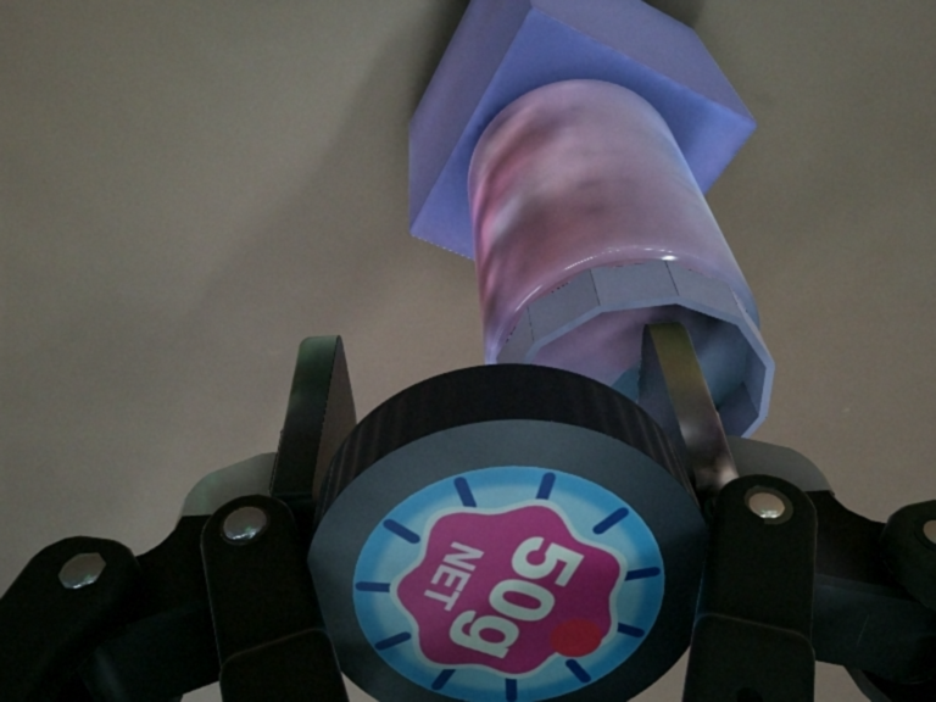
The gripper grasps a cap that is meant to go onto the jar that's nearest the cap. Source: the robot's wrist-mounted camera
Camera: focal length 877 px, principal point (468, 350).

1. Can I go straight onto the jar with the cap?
No. Tilt the cap's back end 13° away from the camera, pivoting on its leading end. Move the cap 23.0 mm right and 8.3 mm away from the camera. Then push it straight on.

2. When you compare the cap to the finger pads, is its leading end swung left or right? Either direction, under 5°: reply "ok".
ok
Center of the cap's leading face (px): (503, 525)
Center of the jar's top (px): (635, 407)
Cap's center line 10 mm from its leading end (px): (508, 574)
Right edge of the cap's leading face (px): (688, 490)
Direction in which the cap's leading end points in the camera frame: [-0.02, -0.46, 0.89]
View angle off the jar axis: 46°
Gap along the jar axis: 26.1 mm
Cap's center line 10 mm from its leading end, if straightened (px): (510, 585)
